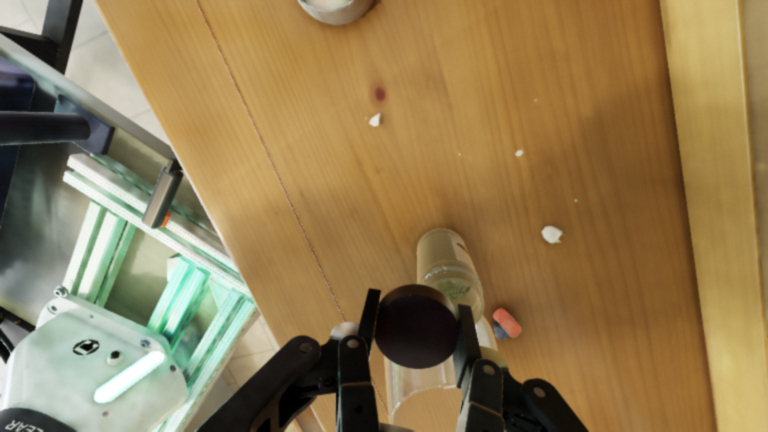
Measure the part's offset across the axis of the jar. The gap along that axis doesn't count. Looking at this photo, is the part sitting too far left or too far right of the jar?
It's sitting too far left.
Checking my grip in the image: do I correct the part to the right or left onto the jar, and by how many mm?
Right, 21 mm
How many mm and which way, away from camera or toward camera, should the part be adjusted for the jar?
5 mm away from the camera.
